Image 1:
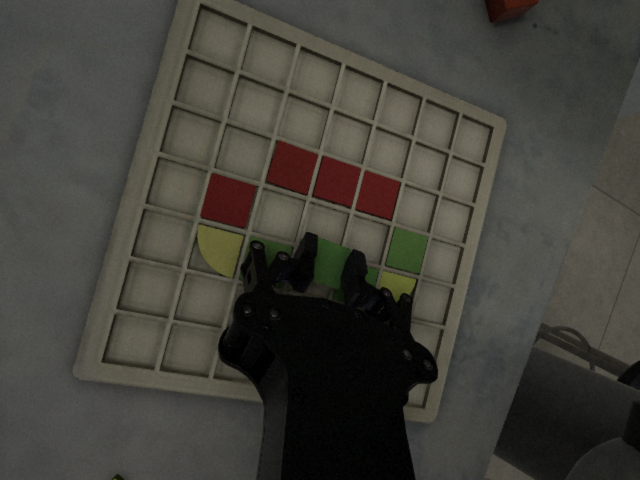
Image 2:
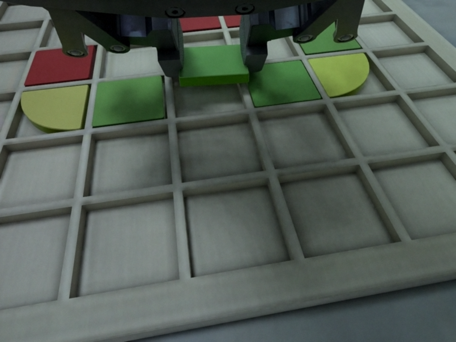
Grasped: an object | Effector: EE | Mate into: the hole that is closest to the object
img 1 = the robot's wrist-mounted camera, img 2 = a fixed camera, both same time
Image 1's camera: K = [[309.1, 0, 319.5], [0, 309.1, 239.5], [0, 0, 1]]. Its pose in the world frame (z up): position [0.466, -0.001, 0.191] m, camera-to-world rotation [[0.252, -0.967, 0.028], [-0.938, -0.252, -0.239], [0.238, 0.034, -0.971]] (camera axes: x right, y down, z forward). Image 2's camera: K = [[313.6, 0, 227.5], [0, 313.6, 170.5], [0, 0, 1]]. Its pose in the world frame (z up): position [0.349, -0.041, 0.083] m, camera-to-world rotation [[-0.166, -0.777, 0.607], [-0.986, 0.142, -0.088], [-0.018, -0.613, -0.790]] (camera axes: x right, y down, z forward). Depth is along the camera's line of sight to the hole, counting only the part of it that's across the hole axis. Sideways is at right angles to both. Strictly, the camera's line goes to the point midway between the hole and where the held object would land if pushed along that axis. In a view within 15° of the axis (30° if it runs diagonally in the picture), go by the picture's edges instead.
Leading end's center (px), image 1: [324, 262]
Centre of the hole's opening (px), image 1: [313, 274]
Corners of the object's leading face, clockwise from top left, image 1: [311, 235], [349, 249], [337, 289], [298, 276]
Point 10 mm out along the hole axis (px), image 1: [316, 276]
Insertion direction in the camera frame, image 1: [-0.24, -0.03, 0.97]
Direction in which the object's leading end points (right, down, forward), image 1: [-0.28, 0.09, 0.96]
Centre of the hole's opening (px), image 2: [206, 90]
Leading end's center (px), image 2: [213, 68]
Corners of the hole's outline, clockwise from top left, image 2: [170, 74], [234, 67], [247, 108], [174, 118]
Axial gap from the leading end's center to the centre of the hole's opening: 3.5 mm
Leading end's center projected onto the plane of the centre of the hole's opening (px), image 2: [213, 75]
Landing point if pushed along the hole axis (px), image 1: [323, 261]
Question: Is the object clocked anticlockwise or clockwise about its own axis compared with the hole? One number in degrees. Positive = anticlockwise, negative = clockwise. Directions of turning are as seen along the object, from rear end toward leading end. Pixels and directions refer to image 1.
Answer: -5
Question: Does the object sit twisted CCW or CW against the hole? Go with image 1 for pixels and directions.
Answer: It sits twisted 5° CW.
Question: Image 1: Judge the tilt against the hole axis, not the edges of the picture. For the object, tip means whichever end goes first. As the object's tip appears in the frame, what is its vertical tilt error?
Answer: Tip tilted down
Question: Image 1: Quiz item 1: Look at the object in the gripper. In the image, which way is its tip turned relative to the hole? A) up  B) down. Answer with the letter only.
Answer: B
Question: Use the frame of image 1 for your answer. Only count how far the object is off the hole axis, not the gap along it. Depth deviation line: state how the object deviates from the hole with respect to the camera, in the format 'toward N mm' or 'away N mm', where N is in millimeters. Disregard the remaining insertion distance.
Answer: away 1.9 mm
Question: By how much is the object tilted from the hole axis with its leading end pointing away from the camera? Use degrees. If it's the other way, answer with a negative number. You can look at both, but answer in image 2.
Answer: -7
